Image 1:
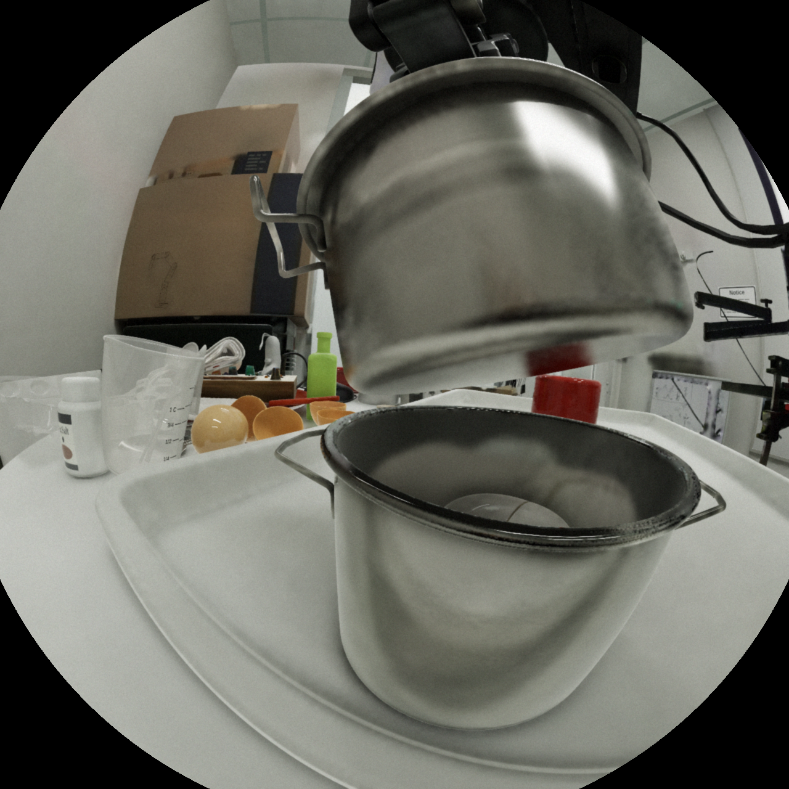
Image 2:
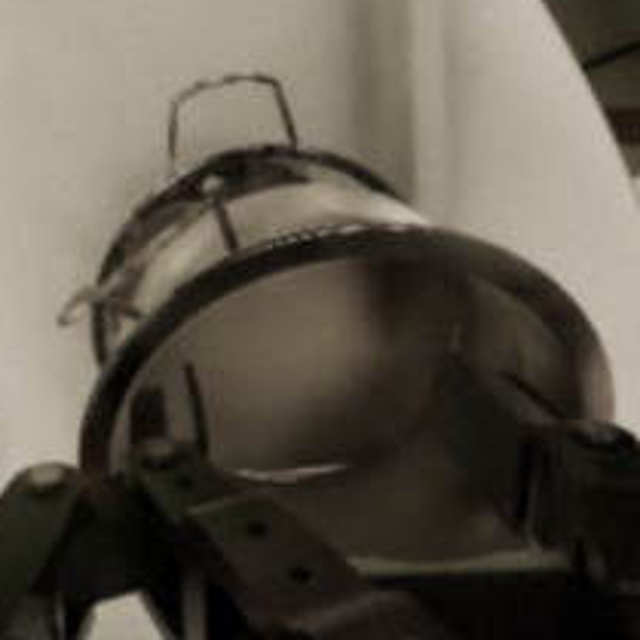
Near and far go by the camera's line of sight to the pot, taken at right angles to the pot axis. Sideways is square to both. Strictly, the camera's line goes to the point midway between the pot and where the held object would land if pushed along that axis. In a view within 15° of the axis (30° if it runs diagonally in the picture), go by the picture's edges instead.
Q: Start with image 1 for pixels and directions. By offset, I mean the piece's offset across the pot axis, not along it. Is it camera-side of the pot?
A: Yes.
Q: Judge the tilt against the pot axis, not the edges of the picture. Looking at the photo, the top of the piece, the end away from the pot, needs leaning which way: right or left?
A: right
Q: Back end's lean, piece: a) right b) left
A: b
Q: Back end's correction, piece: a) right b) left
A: a
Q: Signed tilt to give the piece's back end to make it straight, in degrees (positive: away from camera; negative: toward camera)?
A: -4°
